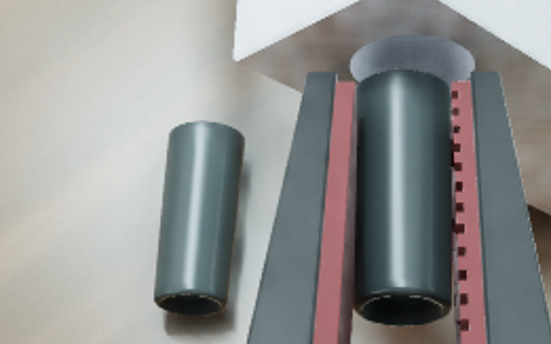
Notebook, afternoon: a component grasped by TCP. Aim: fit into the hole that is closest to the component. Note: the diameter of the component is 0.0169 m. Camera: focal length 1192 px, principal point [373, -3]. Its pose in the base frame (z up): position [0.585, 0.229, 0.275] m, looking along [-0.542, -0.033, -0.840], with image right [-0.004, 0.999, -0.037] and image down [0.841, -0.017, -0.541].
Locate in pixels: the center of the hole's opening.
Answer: [412, 66]

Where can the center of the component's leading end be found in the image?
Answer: [403, 94]

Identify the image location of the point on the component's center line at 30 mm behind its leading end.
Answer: [402, 262]

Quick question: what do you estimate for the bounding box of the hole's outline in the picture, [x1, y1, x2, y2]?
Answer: [349, 34, 474, 96]

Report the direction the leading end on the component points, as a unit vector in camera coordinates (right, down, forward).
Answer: [0.02, -0.82, 0.58]

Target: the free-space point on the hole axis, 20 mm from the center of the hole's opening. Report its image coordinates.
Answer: [414, 176]

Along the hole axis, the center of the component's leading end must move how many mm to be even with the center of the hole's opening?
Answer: 4.0 mm

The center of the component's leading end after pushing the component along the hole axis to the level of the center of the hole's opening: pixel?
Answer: [402, 73]

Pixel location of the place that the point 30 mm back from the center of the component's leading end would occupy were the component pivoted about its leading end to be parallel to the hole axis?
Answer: [405, 265]

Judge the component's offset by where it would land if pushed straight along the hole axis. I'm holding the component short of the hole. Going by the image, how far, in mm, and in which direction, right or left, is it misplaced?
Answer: 1.6 mm, left

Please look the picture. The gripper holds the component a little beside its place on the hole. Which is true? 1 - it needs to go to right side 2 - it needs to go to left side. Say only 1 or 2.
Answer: 1

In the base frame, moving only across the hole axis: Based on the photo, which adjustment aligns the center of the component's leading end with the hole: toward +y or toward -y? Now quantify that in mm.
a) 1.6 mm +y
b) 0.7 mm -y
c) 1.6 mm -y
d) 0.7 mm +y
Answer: a

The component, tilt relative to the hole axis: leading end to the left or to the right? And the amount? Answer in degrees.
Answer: Right, 1°

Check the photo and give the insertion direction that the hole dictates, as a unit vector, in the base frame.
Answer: [-1.00, 0.00, 0.00]

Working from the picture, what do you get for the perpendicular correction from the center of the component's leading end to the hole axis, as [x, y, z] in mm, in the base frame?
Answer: [0.0, 1.6, 2.3]

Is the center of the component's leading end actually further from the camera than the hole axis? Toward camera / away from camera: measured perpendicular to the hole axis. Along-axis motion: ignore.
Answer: Yes

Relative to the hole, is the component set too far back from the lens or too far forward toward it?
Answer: Too far back from the lens, 2.3 mm.

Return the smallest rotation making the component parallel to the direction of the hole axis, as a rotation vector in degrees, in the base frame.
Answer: [0, 2, 1]
